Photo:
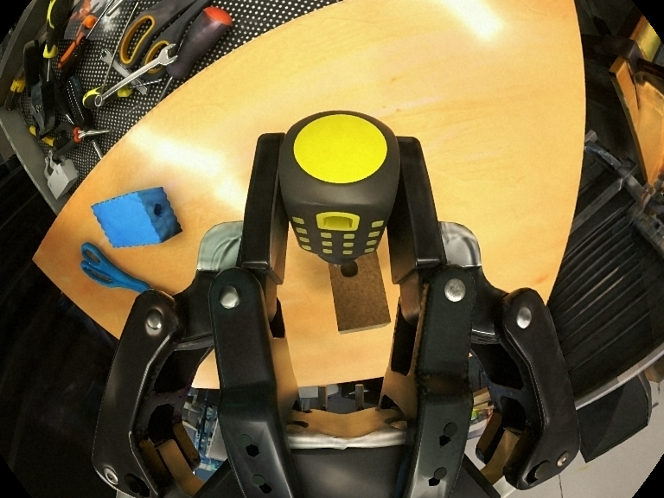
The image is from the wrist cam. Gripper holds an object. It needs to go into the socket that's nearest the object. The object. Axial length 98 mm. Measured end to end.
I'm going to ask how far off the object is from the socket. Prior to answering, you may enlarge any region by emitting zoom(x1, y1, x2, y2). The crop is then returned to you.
zoom(290, 220, 390, 320)
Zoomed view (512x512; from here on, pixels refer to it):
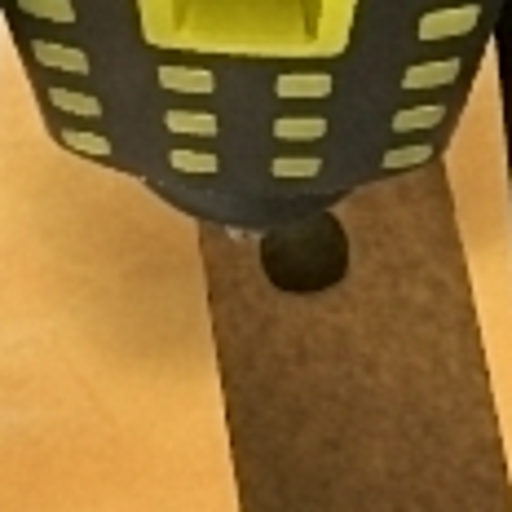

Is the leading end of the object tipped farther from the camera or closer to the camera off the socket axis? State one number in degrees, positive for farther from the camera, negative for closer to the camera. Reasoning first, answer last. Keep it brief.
If it were straight, the object would be seen about 18° from end-on
It's seen about 16° from end-on
Its tail end leans 18 - 16 = 2° closer to the camera, so its leading end points farther from the camera
So: 2

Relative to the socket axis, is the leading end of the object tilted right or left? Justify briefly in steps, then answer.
Leading end at [247, 229]
50 mm back along its center line: [254, 42]
If it were straight, that would be at [213, 24]
The difference has a component of 39.2 px right
At about 13.4 px/mm, that's 39.2 / 13.4 = 2.9 mm
Its tail end leans asin(2.9 / 50) = 3° that way, so its leading end points left
So: Left

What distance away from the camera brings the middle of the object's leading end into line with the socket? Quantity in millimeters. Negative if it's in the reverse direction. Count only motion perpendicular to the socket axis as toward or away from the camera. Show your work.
Leading end at [247, 229], socket at [305, 250]
Gap along the axis ≈ 26.7 mm
Pushed straight in, it lands at [258, 294]
Its miss has a component of 39.0 px closer to the camera
Scale that way ≈ 7.51 px/mm
Offset = 39.0 / 7.51 = 5.2 mm
So: 5.2
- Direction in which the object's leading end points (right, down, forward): [0.01, 0.33, 0.94]
